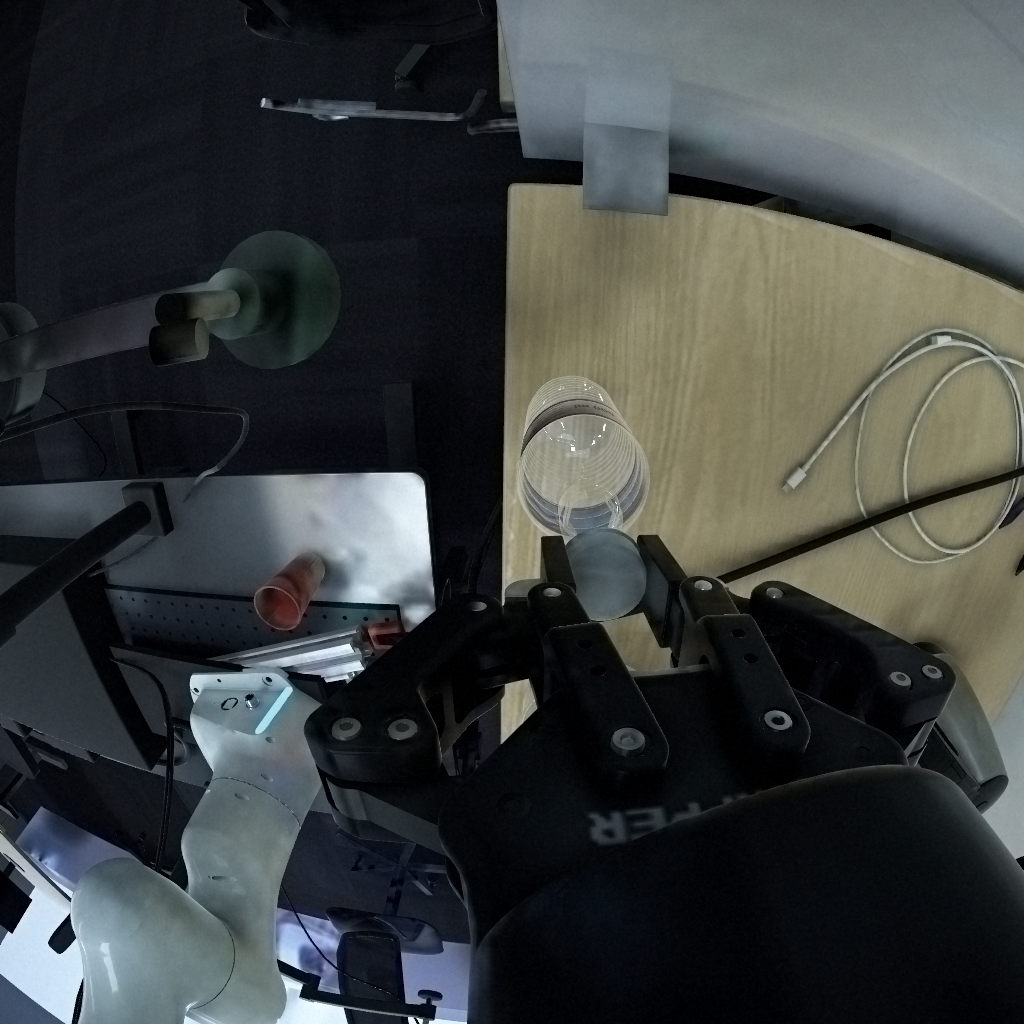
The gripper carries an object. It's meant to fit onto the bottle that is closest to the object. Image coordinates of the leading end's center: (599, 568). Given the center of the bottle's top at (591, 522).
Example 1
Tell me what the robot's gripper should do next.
Swing the object's rear end 5 degrees left and 3 degrees to the far side, pivoting on its leading end. Then guide it straight on.

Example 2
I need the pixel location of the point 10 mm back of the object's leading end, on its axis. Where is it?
(605, 582)

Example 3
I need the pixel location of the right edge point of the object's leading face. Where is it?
(642, 558)

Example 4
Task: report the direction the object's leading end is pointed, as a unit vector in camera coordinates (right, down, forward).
[-0.01, -0.34, 0.94]

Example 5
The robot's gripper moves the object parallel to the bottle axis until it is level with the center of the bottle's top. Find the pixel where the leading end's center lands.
(591, 523)
